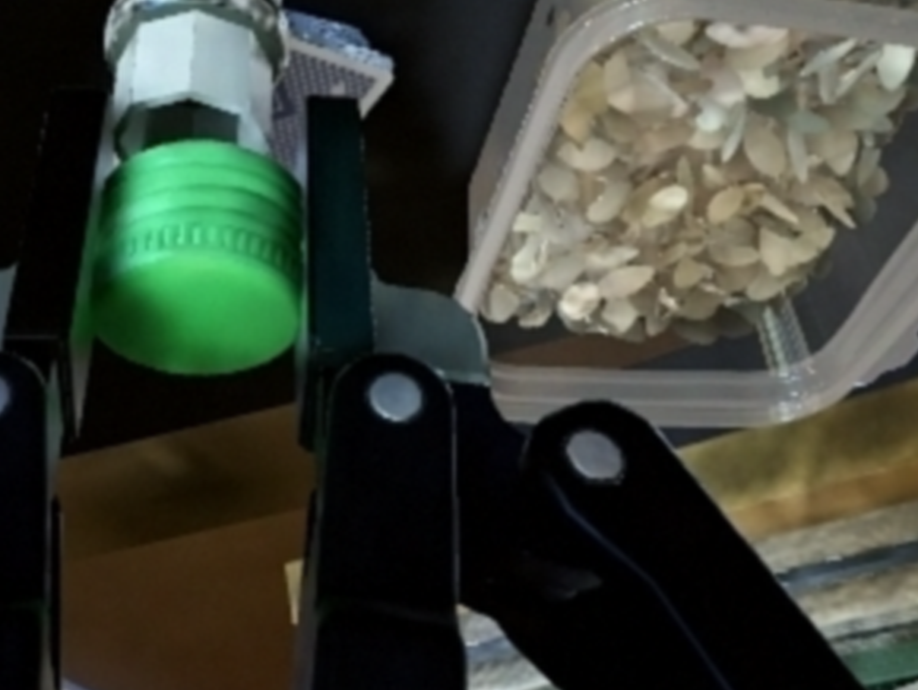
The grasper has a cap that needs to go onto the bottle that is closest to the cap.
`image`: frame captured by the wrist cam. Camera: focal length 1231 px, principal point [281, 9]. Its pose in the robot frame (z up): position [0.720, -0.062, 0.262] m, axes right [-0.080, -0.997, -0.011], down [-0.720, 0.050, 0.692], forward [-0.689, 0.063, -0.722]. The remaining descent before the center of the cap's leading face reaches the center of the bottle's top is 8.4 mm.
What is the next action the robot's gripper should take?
Shift the cap 0.0024 m left. Then push it straight on.

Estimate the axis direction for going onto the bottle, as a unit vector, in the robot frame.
[0.00, 0.00, -1.00]

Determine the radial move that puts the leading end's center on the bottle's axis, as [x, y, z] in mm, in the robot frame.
[0.5, 2.4, 0.0]

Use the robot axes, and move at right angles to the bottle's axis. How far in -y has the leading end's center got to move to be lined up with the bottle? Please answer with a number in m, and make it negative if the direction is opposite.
-0.0024
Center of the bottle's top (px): [188, 145]
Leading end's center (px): [203, 200]
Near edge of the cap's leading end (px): [209, 132]
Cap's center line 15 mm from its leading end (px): [198, 306]
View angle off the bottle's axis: 50°
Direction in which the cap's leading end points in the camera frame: [-0.01, -0.69, 0.72]
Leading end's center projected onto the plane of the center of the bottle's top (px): [207, 147]
